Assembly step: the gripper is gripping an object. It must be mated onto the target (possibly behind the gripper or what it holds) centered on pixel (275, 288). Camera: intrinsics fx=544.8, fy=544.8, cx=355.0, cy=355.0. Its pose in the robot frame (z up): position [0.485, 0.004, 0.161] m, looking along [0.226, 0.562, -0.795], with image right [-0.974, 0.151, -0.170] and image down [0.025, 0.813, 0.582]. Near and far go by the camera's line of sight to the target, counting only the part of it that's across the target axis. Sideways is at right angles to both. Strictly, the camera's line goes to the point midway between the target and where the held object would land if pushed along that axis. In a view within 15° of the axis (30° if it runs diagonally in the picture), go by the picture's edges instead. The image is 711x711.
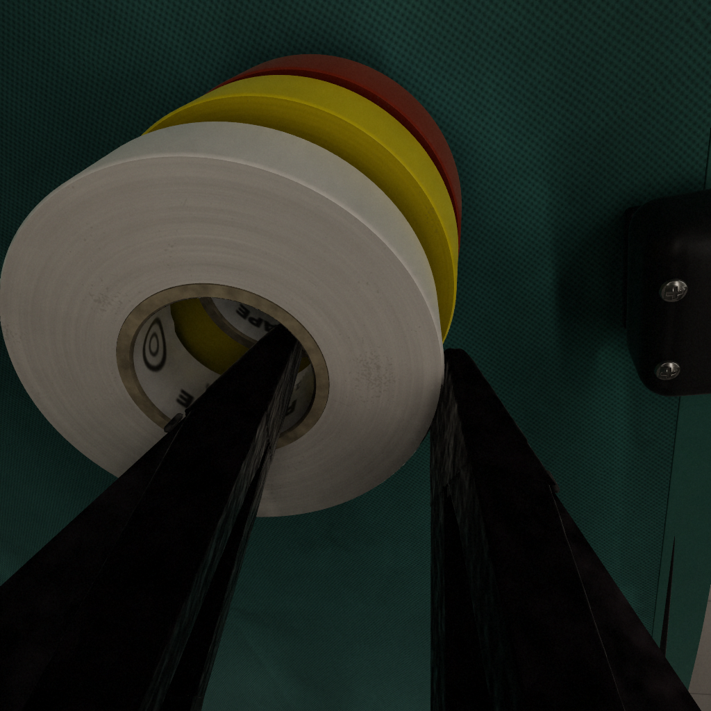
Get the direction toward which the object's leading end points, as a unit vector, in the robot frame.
[0.11, -0.01, -0.99]
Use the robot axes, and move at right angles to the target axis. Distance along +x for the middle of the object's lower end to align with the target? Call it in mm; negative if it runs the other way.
-3
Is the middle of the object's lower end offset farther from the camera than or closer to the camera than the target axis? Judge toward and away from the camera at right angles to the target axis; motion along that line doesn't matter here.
Farther
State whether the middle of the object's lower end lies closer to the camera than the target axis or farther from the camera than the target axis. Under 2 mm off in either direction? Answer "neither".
Farther
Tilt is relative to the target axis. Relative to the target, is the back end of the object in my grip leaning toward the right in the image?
Yes
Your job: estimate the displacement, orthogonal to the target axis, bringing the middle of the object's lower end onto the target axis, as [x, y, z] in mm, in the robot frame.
[-3.5, -2.1, 0.0]
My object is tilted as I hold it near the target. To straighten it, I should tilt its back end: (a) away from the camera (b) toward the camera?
a
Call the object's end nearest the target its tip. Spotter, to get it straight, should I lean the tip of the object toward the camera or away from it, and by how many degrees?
Toward the camera, 3.7°
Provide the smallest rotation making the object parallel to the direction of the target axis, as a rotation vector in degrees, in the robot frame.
[0, 6, 0]
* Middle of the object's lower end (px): (247, 321)
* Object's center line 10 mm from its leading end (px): (235, 349)
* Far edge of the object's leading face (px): (180, 434)
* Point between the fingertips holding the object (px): (372, 340)
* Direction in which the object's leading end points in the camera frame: [0.06, -0.58, 0.81]
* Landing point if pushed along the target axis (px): (262, 297)
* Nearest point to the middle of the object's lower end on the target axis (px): (261, 311)
